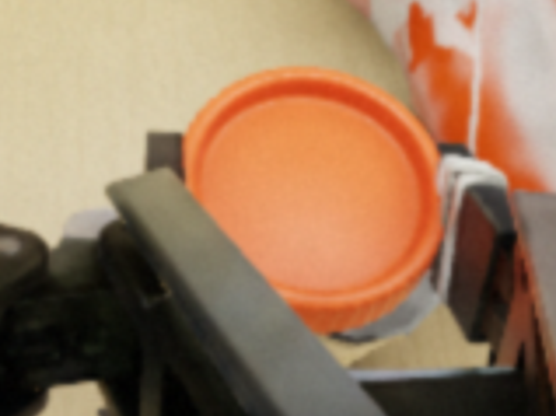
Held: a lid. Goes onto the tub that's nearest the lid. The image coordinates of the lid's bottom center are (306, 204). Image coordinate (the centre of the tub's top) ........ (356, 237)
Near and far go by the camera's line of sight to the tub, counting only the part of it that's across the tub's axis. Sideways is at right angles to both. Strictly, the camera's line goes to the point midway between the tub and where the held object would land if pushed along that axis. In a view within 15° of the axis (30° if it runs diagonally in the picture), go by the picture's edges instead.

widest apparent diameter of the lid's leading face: 273 px
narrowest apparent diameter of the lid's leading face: 238 px
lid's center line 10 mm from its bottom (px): (316, 178)
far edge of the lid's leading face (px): (358, 107)
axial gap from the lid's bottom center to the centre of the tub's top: 17.4 mm
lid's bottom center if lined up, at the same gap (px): (375, 206)
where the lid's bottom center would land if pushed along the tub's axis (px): (292, 236)
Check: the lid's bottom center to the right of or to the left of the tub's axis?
left
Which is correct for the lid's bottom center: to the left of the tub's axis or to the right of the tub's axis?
left
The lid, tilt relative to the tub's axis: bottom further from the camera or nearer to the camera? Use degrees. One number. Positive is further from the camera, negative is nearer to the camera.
-7
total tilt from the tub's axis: 7 deg
